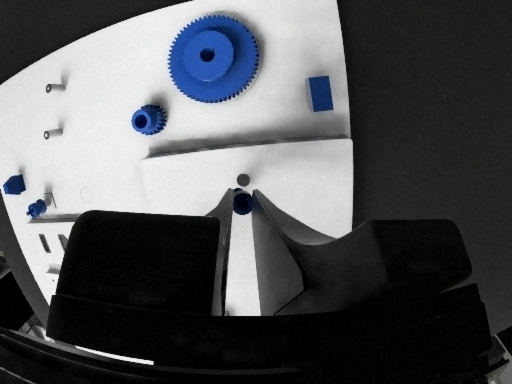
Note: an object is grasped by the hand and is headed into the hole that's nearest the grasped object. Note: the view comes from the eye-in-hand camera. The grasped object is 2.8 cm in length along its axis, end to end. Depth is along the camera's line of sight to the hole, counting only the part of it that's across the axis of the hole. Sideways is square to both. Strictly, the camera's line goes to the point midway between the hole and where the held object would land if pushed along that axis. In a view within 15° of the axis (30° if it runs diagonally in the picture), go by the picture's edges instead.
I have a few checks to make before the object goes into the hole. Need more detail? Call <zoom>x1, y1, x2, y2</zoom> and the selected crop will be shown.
<zoom>190, 130, 290, 230</zoom>
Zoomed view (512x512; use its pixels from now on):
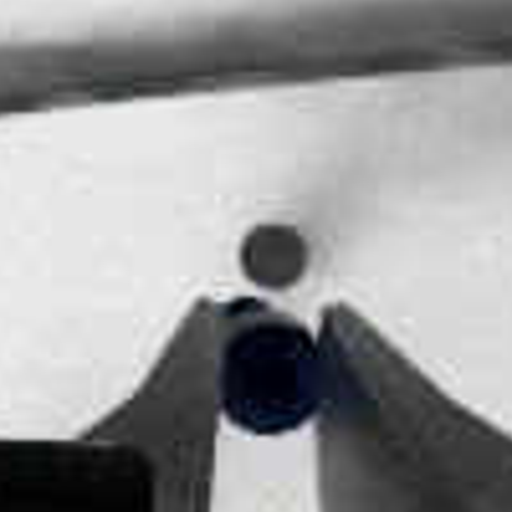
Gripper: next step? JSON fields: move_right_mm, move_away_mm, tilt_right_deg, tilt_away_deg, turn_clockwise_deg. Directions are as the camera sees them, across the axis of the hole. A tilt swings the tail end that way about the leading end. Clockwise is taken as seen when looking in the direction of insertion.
{"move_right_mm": 0.2, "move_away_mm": -7.9, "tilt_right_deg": -10, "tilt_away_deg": 11, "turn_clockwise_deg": 0}
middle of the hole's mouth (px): (273, 256)
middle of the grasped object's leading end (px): (245, 326)
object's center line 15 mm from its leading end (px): (258, 353)
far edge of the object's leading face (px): (234, 356)
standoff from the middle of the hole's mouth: 7.4 mm
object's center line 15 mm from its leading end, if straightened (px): (229, 368)
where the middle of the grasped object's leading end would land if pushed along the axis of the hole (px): (252, 308)
